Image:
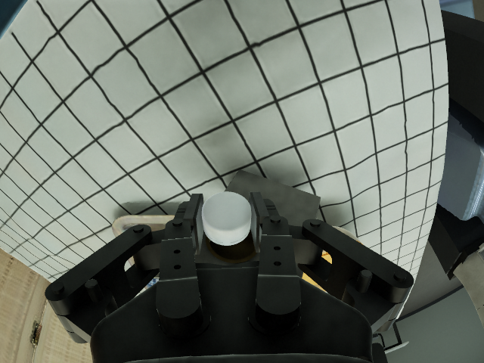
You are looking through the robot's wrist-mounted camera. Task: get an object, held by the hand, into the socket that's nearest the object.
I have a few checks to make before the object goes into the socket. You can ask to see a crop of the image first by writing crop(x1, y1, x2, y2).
crop(170, 160, 290, 280)
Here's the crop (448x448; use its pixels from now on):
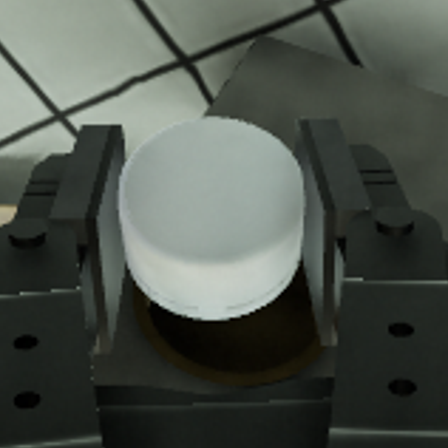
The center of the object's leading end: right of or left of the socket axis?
Left
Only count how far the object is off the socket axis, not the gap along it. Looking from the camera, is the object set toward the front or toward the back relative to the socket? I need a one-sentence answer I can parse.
It is set toward the back.
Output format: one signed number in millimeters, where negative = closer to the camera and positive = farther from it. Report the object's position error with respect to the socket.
1.3
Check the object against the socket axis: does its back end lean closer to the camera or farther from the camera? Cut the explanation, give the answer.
Closer
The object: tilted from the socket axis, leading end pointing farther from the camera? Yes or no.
Yes
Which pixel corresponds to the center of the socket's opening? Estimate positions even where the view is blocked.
(236, 296)
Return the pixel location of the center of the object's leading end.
(213, 242)
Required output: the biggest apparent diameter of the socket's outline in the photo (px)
180 px
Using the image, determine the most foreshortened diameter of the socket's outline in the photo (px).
143 px
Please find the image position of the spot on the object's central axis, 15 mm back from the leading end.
(211, 191)
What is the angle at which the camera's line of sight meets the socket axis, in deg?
36°
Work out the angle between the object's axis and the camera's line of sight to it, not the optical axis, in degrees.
33°
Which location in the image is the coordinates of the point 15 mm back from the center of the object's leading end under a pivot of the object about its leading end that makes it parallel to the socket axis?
(220, 184)
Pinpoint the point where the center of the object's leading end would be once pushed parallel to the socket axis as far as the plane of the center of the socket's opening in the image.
(207, 286)
